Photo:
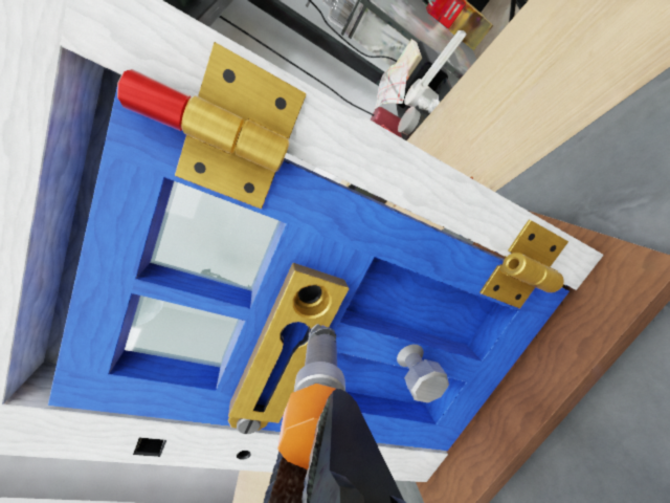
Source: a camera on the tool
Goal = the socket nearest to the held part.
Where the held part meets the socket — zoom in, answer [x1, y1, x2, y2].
[260, 240, 420, 400]
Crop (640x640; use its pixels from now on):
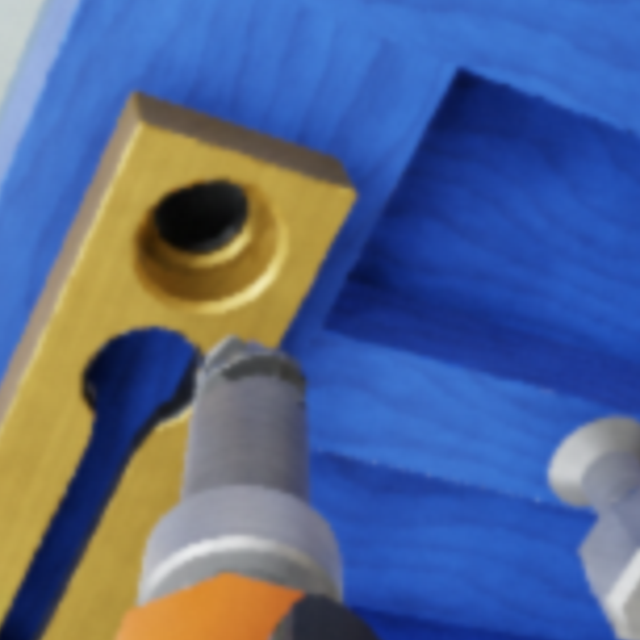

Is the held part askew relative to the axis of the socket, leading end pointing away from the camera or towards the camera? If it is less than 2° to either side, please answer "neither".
Away

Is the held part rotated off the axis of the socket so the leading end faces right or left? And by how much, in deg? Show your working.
Leading end at (252, 347)
30 mm back along its center line: (243, 549)
If it were straight, that would be at (312, 555)
The difference has a component of 65.0 px left
At about 11.46 px/mm, that's 65.0 / 11.46 = 5.7 mm
Its back end leans asin(5.7 / 30) = 11° that way, so its leading end points right
Answer: 11° right

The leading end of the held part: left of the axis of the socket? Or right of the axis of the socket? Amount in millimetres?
1.6 mm right

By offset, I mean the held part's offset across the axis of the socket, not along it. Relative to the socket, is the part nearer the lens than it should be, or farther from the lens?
Farther
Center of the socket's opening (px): (210, 245)
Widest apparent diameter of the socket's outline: 143 px
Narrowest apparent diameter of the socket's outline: 119 px
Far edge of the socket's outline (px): (226, 302)
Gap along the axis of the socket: 18.4 mm
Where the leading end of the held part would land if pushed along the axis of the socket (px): (227, 258)
